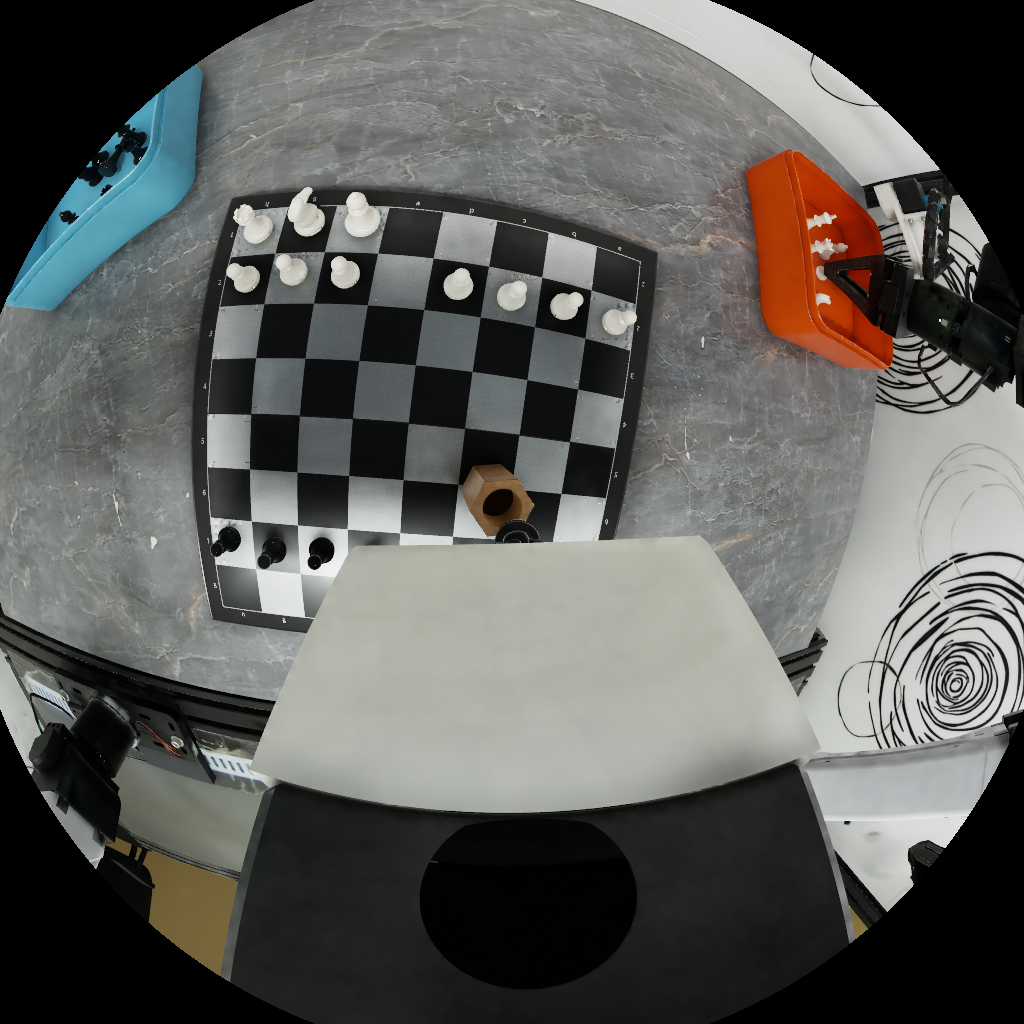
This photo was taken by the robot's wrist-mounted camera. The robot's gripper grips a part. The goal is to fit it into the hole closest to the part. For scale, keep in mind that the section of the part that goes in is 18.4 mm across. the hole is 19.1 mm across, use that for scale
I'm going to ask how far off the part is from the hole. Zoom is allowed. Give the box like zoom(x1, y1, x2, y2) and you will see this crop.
zoom(460, 460, 570, 570)
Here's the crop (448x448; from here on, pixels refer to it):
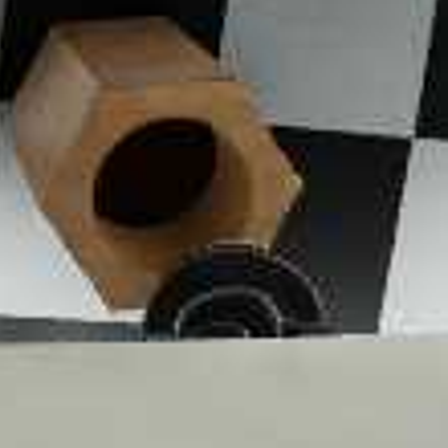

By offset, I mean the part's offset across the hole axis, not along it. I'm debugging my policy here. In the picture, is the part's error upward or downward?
Downward

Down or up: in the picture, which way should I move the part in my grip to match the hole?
up

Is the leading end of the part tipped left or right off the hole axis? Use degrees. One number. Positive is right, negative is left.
12

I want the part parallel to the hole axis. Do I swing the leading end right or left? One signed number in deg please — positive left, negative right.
12

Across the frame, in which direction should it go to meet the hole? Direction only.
left

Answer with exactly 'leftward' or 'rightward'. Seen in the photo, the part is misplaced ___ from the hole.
rightward

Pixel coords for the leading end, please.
[232, 317]

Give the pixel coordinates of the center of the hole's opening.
[173, 197]

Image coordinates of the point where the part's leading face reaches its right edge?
[319, 318]

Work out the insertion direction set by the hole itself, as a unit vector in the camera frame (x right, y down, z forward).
[-0.22, -0.28, 0.93]

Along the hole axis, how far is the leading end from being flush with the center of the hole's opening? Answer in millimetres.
25.6 mm

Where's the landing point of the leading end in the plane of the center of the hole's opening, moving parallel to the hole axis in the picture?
[181, 242]

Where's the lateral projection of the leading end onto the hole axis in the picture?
[224, 267]
